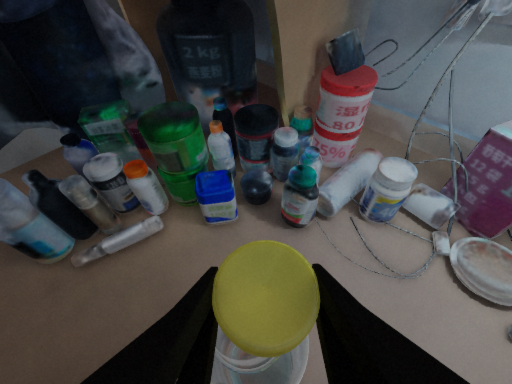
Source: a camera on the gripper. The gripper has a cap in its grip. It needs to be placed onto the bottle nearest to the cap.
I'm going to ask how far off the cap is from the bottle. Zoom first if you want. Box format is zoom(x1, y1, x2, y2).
zoom(170, 174, 380, 384)
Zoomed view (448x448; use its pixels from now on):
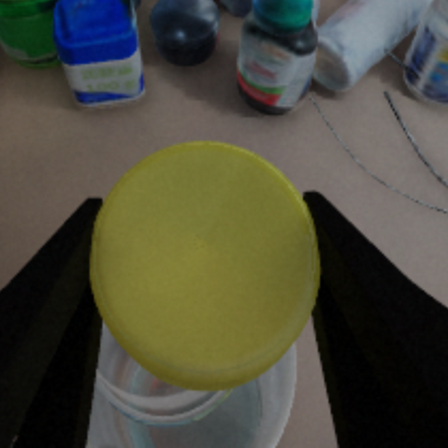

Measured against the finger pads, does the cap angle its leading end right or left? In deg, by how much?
0°
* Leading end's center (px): (204, 269)
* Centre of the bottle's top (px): (157, 293)
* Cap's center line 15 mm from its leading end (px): (203, 247)
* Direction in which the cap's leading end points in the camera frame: [0.04, 0.61, 0.79]
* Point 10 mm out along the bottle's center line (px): (152, 280)
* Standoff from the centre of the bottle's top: 7.8 mm
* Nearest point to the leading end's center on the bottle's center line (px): (153, 283)
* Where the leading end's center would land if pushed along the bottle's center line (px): (205, 280)
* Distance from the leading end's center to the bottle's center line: 10.8 mm
